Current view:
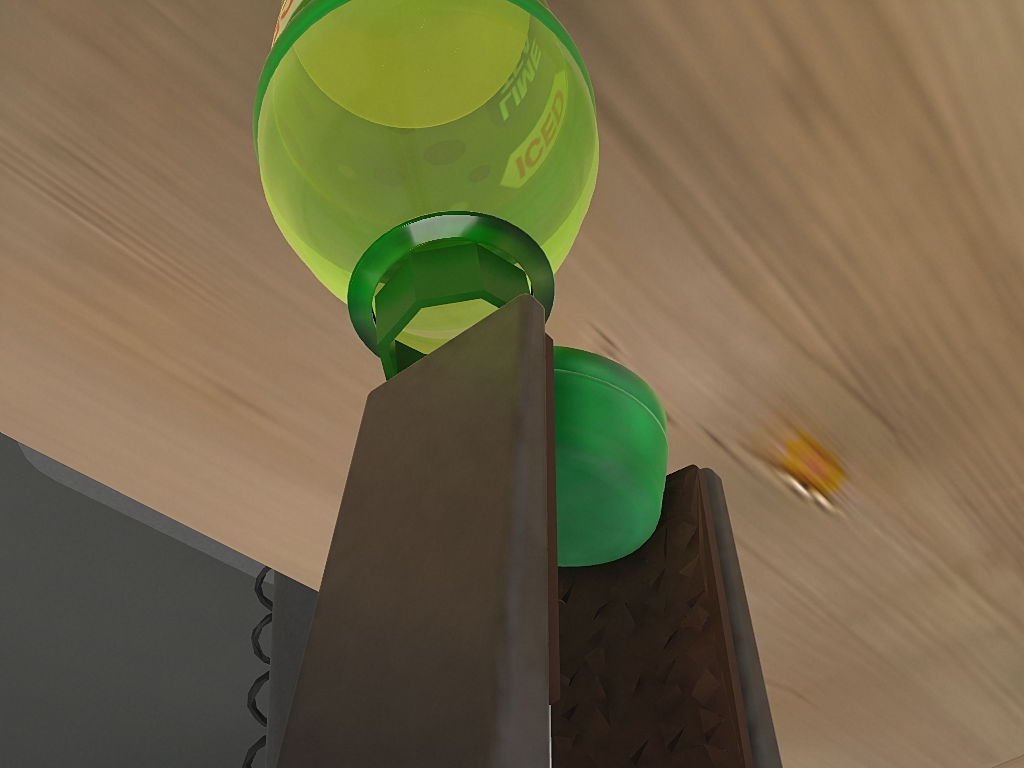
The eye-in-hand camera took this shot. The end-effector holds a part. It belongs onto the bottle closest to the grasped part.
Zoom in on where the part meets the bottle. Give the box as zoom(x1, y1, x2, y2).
zoom(340, 140, 840, 640)
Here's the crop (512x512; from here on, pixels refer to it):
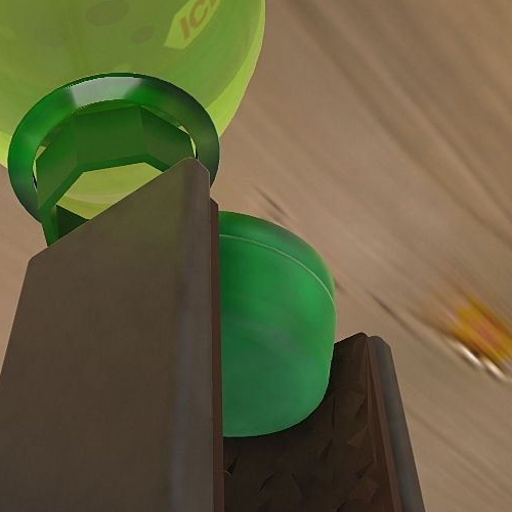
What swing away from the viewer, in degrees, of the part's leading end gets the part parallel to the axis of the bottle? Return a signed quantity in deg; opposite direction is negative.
5
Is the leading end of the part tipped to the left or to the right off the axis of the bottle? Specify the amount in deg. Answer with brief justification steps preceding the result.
Leading end at x=224, y=284
10 mm back along its center line: x=213, y=346
If it were straight, that would be at x=238, y=340
The difference has a component of 25.3 px to the left
At about 7.96 px/mm, that's 25.3 / 7.96 = 3.2 mm
Its back end leans asin(3.2 / 10) = 19° that way, so its leading end points to the right
=> 19° right
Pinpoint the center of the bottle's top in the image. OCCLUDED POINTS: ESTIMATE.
x=124, y=222
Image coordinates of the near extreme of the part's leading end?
x=210, y=209
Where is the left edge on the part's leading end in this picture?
x=118, y=278
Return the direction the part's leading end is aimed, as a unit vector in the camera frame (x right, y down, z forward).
[0.17, -0.76, 0.63]
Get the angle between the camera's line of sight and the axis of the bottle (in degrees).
42
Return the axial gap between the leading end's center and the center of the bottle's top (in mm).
14.6
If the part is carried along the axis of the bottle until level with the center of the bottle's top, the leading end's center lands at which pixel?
x=206, y=212
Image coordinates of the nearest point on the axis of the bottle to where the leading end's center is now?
x=135, y=295
